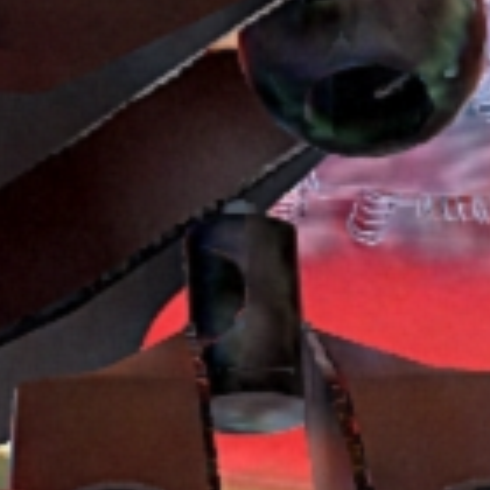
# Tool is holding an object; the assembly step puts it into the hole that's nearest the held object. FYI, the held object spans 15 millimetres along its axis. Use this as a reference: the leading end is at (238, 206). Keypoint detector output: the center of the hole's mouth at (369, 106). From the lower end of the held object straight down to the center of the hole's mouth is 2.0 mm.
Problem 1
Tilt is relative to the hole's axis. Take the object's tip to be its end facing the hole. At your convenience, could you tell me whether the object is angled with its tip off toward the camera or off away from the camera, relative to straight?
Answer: Toward
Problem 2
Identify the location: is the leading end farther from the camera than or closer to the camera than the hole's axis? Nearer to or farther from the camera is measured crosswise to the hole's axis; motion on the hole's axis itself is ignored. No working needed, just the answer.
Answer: Farther
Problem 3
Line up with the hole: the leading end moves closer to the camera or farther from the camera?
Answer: Closer
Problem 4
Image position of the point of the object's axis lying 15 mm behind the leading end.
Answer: (250, 409)
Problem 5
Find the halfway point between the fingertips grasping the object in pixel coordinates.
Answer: (245, 349)
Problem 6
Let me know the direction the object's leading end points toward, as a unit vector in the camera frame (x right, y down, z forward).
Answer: [0.00, -0.84, 0.55]
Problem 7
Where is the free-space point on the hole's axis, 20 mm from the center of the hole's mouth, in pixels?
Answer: (391, 345)
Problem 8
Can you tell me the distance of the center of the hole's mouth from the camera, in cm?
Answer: 23.1 cm
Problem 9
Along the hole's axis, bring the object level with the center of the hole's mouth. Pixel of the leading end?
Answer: (237, 185)
